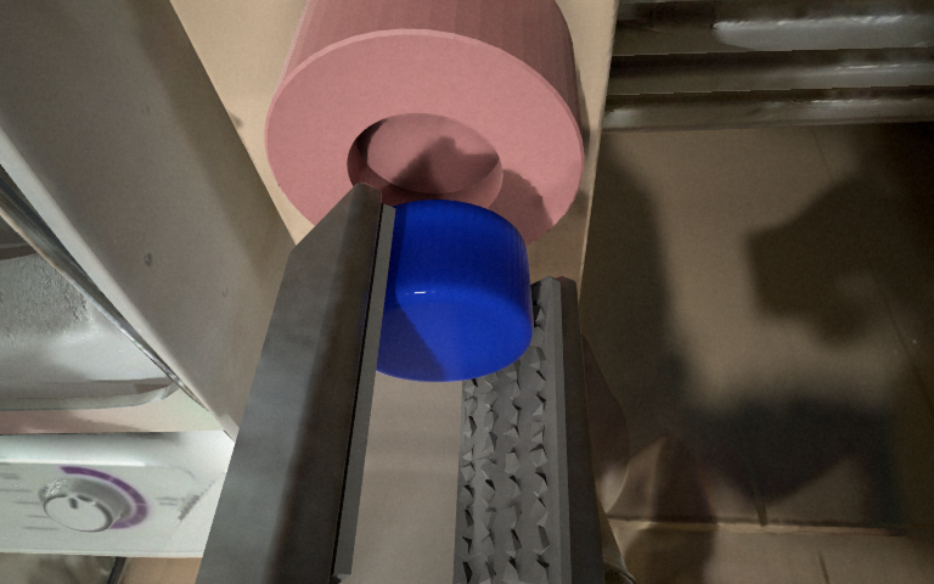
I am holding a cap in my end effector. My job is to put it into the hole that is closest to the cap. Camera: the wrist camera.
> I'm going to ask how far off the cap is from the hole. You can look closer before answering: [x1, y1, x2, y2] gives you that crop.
[230, 10, 620, 400]
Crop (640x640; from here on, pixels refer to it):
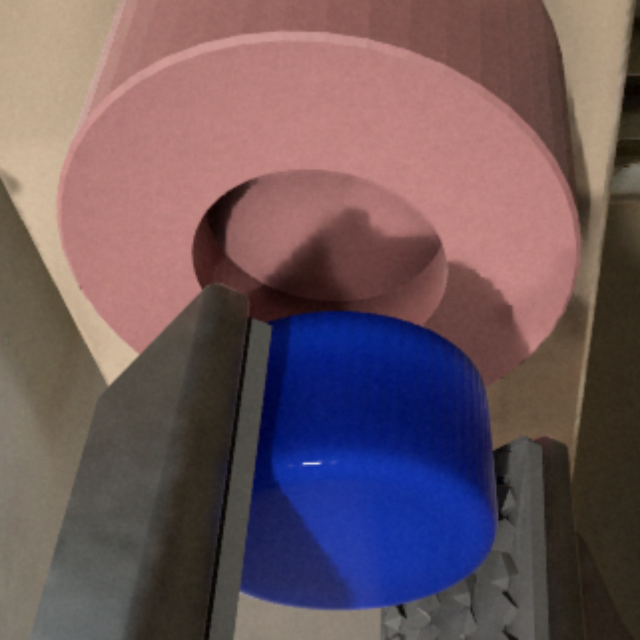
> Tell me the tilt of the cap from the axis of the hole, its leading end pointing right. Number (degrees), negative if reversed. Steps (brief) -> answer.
Leading end at [340, 410]
10 mm back along its center line: [340, 490]
If it were straight, that would be at [334, 489]
The difference has a component of 6.6 px right
At about 9.89 px/mm, that's 6.6 / 9.89 = 0.7 mm
Its back end leans asin(0.7 / 10) = 4° that way, so its leading end points left
Answer: -4
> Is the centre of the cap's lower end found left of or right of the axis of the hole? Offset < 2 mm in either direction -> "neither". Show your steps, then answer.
Leading end at [340, 410], hole at [320, 272]
Gap along the axis ≈ 25.4 mm
Pushed straight in, it lands at [355, 243]
Its miss has a component of 31.8 px right
Scale that way ≈ 8.1 px/mm
Offset = 31.8 / 8.1 = 3.9 mm
Answer: Right
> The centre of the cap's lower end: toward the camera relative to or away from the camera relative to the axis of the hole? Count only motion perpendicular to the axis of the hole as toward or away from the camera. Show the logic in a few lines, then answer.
Leading end at [340, 410], hole at [320, 272]
Gap along the axis ≈ 25.4 mm
Pushed straight in, it lands at [355, 243]
Its miss has a component of 32.1 px toward the camera
Scale that way ≈ 5.88 px/mm
Offset = 32.1 / 5.88 = 5.5 mm
Answer: Toward
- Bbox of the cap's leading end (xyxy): [192, 310, 486, 488]
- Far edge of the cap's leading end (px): [331, 488]
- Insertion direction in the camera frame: [0.04, -0.83, 0.56]
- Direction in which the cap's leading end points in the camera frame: [-0.03, -0.83, 0.55]
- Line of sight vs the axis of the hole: 45°
